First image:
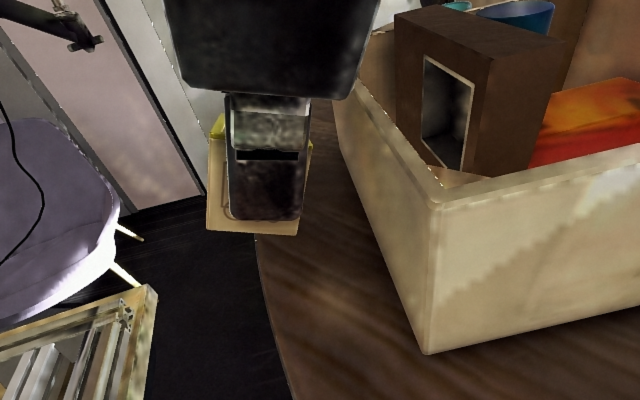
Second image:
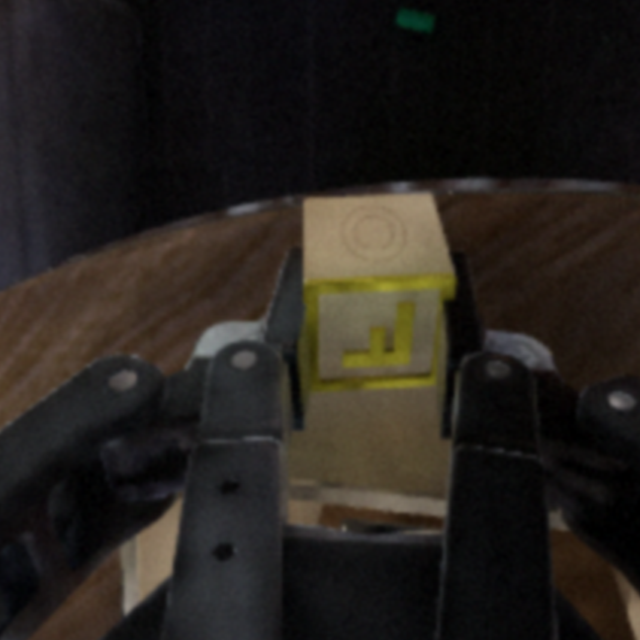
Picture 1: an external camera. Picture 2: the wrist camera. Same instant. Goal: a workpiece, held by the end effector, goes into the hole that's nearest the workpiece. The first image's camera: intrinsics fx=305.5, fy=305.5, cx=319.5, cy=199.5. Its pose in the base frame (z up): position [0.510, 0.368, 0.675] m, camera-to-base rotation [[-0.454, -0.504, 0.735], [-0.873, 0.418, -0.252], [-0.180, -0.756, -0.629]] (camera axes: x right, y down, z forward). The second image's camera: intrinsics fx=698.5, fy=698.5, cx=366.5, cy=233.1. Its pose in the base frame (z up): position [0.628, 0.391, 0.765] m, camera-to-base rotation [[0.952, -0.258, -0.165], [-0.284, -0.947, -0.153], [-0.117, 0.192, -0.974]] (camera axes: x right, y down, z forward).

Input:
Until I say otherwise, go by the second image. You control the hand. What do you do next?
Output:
Swing the workpiece's back end 23° farther from the camera, pivoting on its leading end. Roll it 12° clockwise, as seen from its back end. Move the workpiece 10 mm right and 4 mm closer to the camera. Then slide it straight in.

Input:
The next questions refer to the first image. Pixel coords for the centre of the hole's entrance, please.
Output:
(441,118)

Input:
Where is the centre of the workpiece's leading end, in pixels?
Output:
(299,177)

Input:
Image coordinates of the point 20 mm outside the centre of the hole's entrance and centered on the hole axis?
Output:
(388,131)

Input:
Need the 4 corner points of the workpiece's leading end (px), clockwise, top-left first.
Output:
(301,123), (313,146), (296,237), (289,198)

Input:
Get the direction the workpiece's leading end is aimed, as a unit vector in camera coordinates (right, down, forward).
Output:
[0.97, 0.09, 0.24]

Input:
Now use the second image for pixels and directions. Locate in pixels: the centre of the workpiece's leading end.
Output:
(369,338)

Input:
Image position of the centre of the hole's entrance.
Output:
(401,571)

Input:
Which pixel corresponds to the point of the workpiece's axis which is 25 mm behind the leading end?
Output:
(370,249)

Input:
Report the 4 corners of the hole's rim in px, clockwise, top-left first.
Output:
(345,520), (469,534), (471,633), (320,614)

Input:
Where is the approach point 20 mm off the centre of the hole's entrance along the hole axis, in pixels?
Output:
(405,494)

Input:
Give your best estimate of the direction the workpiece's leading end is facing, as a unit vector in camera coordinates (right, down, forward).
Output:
[0.00, 0.82, 0.57]

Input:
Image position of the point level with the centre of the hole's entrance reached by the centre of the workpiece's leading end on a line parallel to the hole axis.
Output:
(361,556)

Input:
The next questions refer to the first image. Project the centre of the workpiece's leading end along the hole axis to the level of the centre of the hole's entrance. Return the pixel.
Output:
(453,139)
